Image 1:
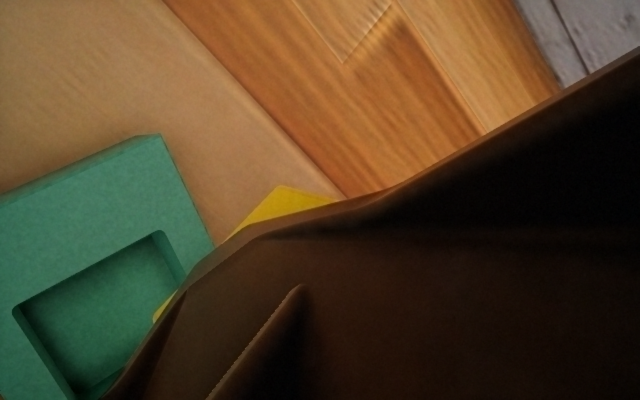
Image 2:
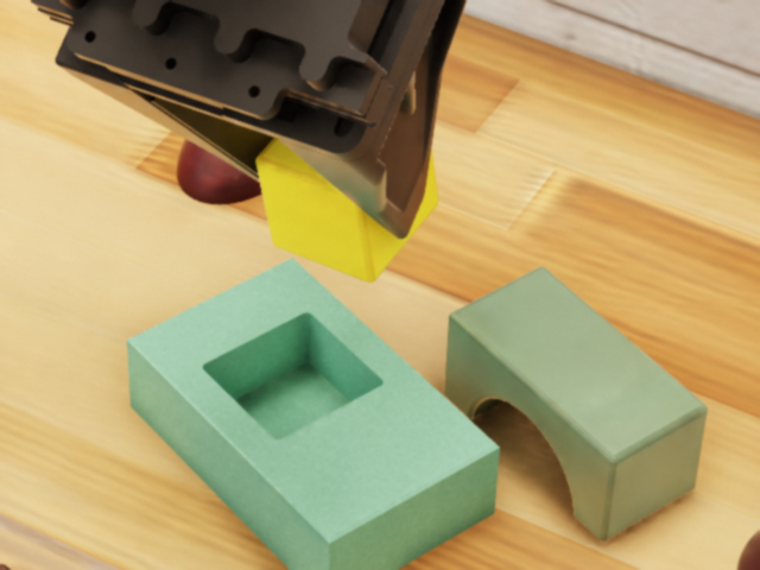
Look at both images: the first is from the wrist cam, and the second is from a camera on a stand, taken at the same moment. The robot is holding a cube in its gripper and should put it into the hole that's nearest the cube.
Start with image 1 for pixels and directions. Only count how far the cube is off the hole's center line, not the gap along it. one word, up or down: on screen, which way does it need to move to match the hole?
down

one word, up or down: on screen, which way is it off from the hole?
up

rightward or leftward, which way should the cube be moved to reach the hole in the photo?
leftward

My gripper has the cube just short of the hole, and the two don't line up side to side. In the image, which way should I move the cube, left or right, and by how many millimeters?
Left, 17.6 mm

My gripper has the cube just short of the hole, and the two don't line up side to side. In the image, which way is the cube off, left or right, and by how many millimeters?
Right, 17.6 mm

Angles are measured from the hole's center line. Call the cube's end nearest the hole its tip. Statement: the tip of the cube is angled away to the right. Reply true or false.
true

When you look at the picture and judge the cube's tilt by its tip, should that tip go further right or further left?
The tip should go further left.

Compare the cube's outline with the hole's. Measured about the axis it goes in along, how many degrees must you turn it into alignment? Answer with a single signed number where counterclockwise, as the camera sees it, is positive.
-19 degrees
